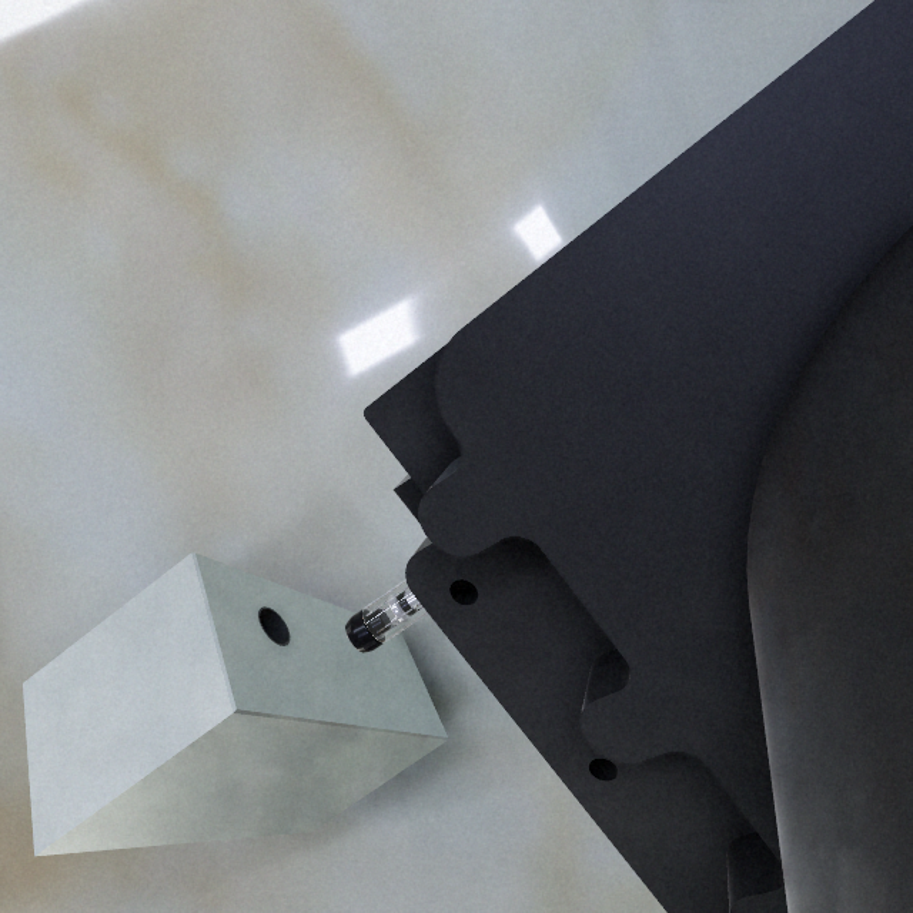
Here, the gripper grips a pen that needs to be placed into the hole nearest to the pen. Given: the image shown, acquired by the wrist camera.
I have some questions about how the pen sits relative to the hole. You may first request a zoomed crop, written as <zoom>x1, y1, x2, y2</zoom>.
<zoom>190, 570, 450, 830</zoom>
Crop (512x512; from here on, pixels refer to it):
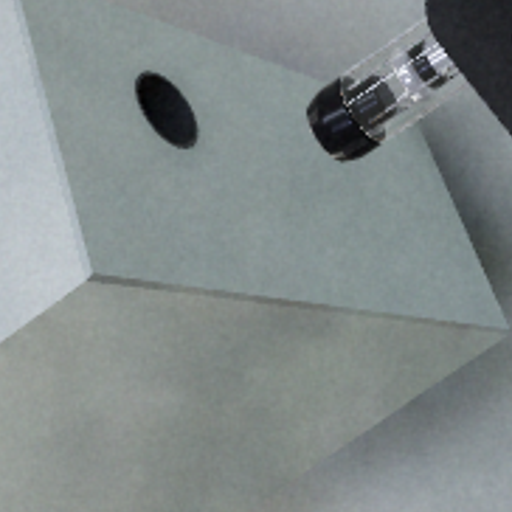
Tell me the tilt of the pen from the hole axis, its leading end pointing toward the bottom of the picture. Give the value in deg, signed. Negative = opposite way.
-2
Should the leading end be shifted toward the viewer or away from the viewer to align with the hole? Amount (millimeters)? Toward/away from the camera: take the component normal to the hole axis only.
Away, 6 mm
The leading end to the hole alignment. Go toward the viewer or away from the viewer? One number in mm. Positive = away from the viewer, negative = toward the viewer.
+6
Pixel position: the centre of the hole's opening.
(167,109)
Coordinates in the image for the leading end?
(326,133)
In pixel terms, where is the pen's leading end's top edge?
(305,101)
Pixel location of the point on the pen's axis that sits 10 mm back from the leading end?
(400,83)
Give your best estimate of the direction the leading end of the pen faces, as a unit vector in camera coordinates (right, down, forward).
[-0.81, 0.57, 0.11]
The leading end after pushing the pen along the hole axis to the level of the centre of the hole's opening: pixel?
(208,217)
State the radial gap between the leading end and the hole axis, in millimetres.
14 mm
